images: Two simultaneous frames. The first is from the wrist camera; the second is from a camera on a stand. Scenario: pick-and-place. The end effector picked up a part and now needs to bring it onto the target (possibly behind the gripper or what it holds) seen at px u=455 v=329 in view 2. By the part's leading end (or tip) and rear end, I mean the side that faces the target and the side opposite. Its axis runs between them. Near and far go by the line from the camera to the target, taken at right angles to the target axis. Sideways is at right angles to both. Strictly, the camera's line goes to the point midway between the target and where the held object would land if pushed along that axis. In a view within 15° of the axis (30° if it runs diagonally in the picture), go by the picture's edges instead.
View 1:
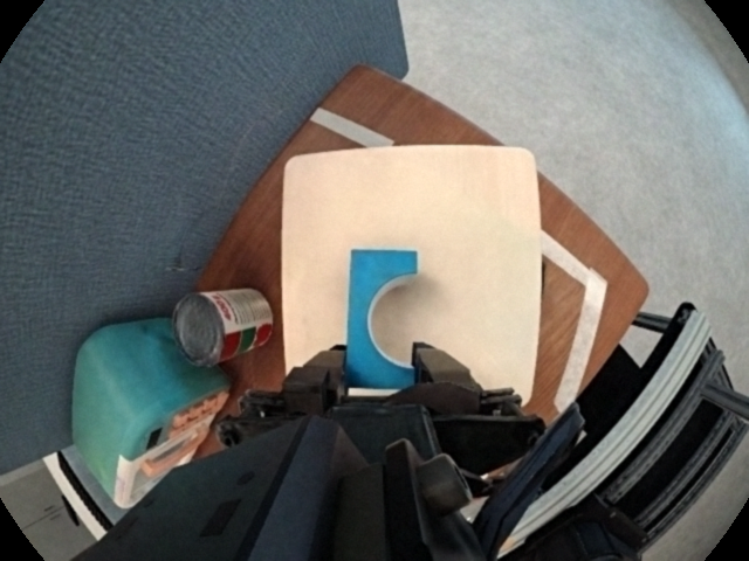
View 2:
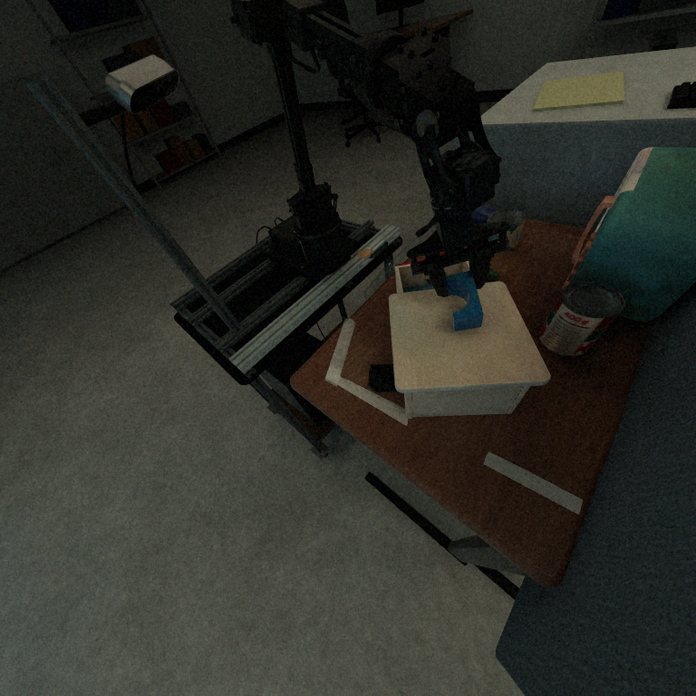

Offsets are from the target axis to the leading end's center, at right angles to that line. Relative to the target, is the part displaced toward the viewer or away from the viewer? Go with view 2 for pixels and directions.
Away from the viewer

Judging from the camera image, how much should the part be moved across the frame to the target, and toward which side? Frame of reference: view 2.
3.3 mm toward the left

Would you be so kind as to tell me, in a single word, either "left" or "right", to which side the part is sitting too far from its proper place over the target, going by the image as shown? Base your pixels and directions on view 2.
right

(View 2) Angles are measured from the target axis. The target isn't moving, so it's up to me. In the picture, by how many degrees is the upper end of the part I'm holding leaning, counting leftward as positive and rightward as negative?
4°

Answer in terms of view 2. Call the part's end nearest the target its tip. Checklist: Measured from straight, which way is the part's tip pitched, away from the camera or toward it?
The tip is pitched 15° away from the camera.

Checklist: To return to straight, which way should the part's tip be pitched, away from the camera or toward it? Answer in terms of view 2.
The tip should be pitched 15° toward the camera.

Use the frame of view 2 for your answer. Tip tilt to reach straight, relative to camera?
15° toward the camera.
